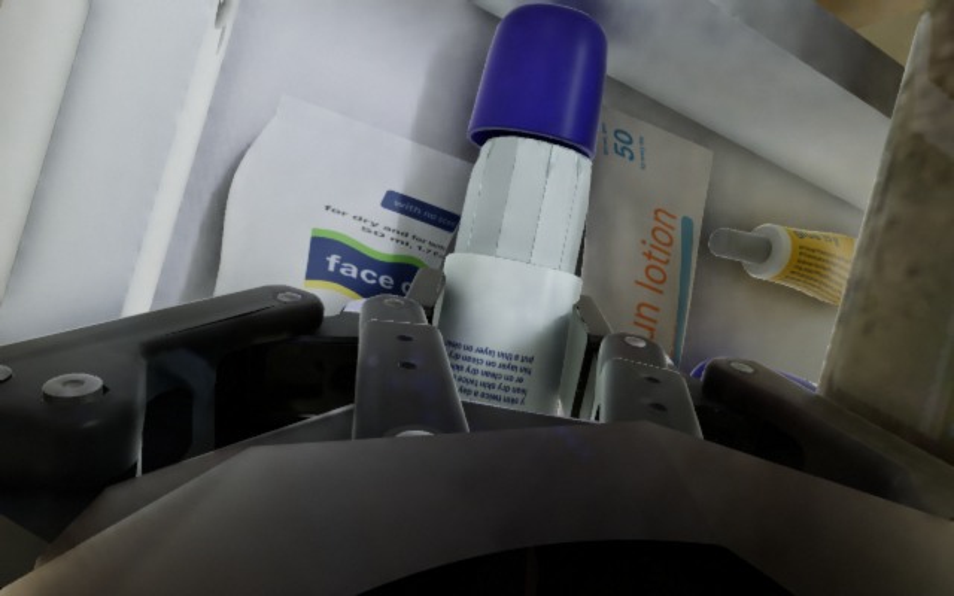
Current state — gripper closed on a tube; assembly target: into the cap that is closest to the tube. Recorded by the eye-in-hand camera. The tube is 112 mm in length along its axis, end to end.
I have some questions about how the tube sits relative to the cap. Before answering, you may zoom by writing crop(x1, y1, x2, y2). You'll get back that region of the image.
crop(290, 0, 800, 510)
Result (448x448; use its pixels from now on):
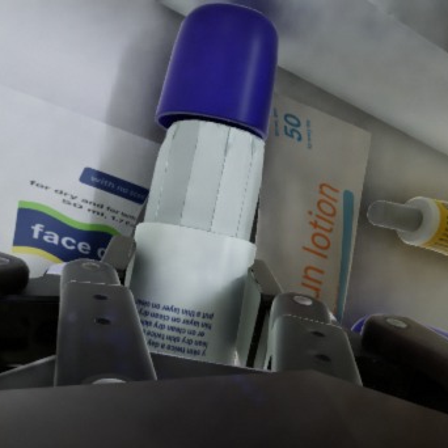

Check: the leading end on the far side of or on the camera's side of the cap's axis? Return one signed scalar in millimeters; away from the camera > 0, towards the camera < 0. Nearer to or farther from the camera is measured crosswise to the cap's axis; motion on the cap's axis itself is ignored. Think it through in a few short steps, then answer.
Leading end at [214, 139], cap at [209, 130]
Gap along the axis ≈ 4.2 mm
Pushed straight in, it lands at [217, 125]
Its miss has a component of 6.0 px towards the camera
Scale that way ≈ 0.74 px/mm
Offset = 6.0 / 0.74 = 8.1 mm
Answer: -8.1

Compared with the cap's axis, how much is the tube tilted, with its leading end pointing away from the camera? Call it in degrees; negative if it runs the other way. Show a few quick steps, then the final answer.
If it were straight, the tube would be seen about 78° from end-on
It's seen about 74° from end-on
Its tail end leans 78 - 74 = 4° towards the camera, so its leading end points away from the camera
Answer: 4

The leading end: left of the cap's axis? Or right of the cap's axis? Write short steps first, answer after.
Leading end at [214, 139], cap at [209, 130]
Gap along the axis ≈ 4.2 mm
Pushed straight in, it lands at [217, 125]
Its miss has a component of 6.3 px right
Scale that way ≈ 3.24 px/mm
Offset = 6.3 / 3.24 = 1.9 mm
Answer: right
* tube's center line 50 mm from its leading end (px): [181, 301]
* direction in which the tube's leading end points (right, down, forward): [0.20, -0.98, 0.04]
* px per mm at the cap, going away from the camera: 0.7
